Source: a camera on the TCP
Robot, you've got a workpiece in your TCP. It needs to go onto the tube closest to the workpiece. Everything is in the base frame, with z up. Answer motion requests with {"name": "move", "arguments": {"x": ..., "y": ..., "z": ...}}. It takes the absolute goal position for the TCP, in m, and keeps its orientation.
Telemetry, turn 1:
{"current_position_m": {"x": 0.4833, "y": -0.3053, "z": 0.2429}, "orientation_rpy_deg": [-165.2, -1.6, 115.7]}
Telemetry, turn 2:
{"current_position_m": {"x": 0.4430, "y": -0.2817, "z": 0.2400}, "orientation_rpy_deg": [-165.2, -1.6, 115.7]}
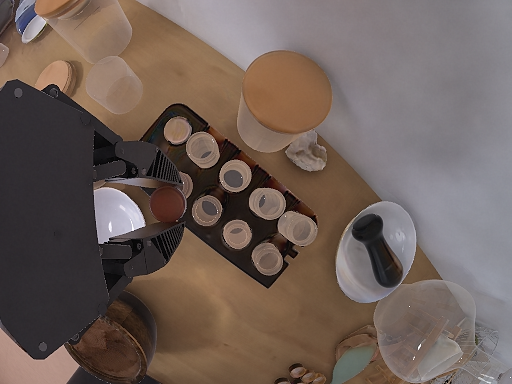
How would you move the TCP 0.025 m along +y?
{"name": "move", "arguments": {"x": 0.4430, "y": -0.2567, "z": 0.2400}}
